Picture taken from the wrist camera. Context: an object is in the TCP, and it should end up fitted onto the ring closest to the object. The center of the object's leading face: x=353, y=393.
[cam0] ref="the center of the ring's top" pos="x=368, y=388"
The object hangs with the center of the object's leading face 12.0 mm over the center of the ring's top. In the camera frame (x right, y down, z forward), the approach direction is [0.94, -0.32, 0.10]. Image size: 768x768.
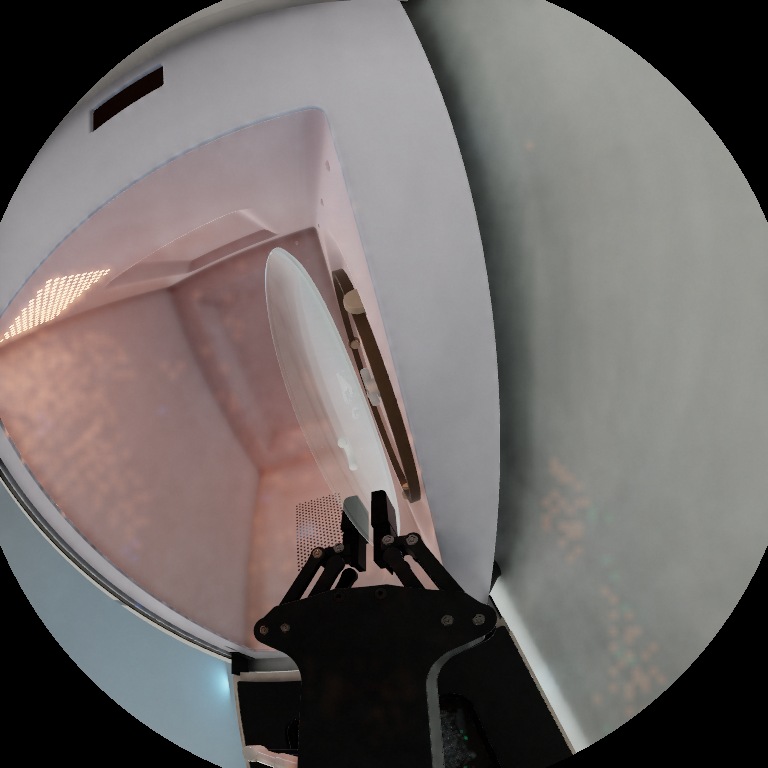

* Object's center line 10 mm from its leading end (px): x=341, y=397
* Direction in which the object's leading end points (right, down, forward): [0.93, -0.36, 0.01]
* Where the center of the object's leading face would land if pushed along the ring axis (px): x=367, y=388
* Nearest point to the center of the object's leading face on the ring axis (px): x=353, y=393
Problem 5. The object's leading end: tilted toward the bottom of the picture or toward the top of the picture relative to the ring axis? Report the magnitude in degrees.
Up, 2 degrees
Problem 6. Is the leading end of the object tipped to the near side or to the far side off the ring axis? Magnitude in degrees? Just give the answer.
Near side, 6 degrees
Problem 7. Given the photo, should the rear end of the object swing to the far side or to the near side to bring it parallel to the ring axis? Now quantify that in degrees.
Near side, 6 degrees
